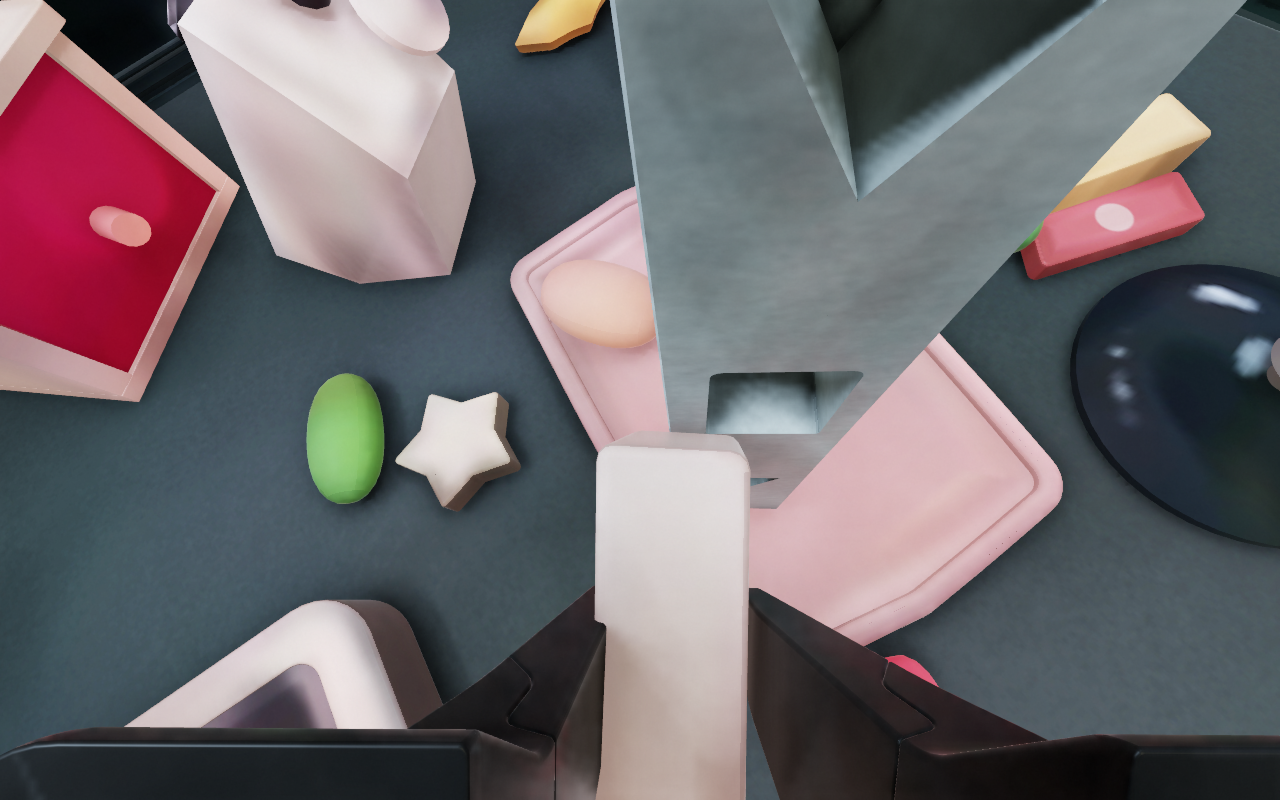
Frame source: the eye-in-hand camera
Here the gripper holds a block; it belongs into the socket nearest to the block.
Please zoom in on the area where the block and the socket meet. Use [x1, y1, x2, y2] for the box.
[160, 20, 940, 800]
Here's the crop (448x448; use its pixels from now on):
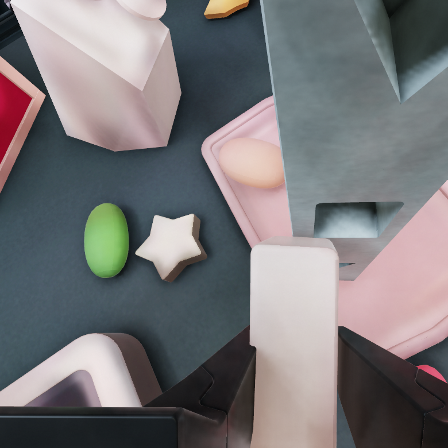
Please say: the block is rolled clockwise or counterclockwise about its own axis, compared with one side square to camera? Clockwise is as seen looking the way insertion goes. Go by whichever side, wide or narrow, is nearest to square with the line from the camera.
counterclockwise
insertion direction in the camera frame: [0.03, -0.94, 0.35]
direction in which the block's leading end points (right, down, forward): [0.02, -1.00, -0.02]
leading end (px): (297, 239)
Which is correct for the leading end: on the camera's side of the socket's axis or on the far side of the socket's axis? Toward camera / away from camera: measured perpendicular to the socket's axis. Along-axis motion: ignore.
camera's side
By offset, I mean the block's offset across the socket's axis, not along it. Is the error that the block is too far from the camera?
No
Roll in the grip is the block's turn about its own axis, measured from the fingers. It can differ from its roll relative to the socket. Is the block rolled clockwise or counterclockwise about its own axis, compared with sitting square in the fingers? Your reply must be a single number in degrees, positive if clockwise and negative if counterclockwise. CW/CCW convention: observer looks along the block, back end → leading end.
-9.9
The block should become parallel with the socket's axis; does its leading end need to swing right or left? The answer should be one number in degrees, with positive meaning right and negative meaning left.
-2.8
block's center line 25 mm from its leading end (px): (295, 319)
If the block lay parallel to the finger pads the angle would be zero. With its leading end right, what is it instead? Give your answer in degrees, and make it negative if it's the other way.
-0.3
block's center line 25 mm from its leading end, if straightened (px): (296, 324)
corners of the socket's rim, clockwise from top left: (315, 202), (406, 201), (378, 238), (313, 237)
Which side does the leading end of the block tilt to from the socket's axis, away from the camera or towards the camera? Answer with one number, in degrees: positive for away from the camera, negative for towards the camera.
-21.5
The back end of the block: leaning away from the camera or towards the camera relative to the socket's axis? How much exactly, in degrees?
21.5° away
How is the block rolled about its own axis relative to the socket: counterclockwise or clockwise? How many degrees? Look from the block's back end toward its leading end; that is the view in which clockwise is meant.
2.1° counterclockwise
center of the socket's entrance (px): (351, 222)
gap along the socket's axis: 7.8 mm
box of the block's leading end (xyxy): [250, 234, 337, 246]
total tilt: 21.7°
